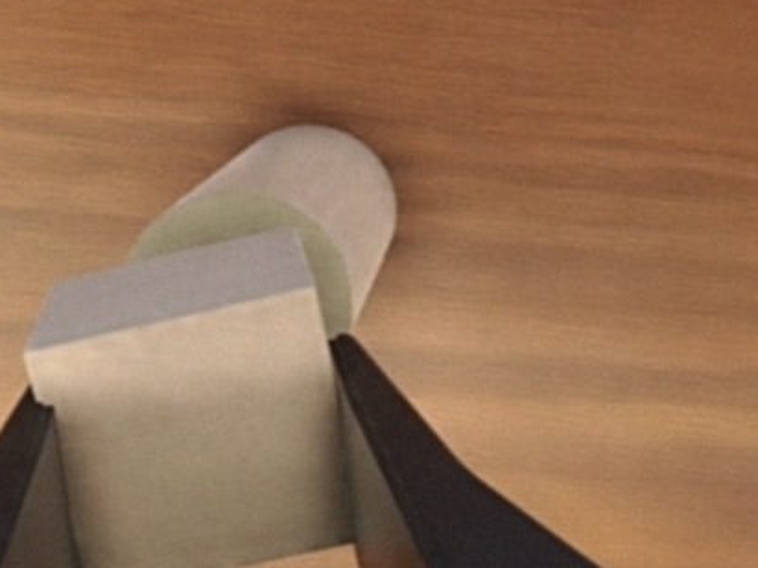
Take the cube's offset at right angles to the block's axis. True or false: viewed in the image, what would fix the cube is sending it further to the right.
True
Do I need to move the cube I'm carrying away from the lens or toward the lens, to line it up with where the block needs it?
I need to move it toward the lens.
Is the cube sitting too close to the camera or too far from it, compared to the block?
Too far
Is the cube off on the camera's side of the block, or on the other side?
the other side
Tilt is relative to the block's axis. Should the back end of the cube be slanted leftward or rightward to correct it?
It should be slanted leftward.
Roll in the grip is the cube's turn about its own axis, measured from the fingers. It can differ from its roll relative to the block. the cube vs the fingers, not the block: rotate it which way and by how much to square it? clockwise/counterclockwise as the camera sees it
clockwise, 6.3°
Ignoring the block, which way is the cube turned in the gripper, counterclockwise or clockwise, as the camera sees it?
It's turned counterclockwise in the gripper.
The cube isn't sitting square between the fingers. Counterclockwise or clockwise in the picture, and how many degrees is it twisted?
Counterclockwise, 6.3°
